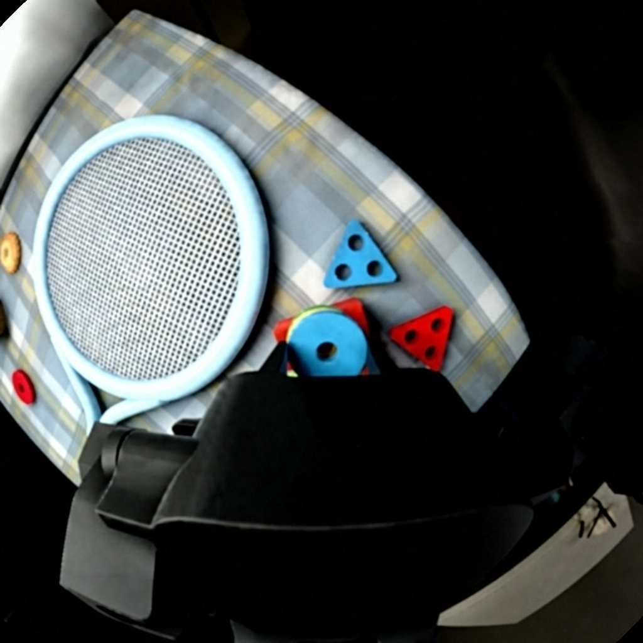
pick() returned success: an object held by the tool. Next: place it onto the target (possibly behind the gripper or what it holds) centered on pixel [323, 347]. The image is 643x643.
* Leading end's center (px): (326, 347)
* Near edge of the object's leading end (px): (323, 309)
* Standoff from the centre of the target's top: 6 mm
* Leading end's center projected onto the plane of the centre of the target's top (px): (326, 344)
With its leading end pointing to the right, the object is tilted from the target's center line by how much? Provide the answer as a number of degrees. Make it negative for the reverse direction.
+0.7
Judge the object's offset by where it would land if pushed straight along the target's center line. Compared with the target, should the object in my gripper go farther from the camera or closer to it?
It should go farther from the camera.
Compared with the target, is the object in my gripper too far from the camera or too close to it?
It's too close to the camera.
